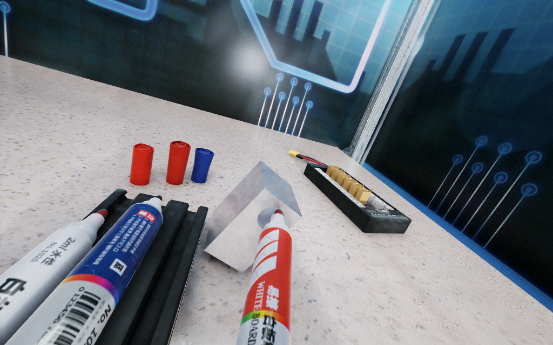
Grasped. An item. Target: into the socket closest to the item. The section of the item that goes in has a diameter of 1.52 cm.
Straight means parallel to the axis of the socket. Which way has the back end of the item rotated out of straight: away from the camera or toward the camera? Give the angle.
Toward the camera, 2°

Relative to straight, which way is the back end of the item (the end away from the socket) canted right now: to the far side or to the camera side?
Camera side

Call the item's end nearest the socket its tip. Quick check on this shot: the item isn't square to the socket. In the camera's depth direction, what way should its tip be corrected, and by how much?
Toward the camera, 2°

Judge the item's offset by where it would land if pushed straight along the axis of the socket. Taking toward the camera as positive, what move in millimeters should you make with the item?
-5.8 mm

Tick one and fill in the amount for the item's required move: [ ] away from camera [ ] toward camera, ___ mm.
Away from camera, 5.8 mm

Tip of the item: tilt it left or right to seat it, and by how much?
Left by 10°

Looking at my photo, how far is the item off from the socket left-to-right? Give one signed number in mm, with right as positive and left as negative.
+5.0 mm
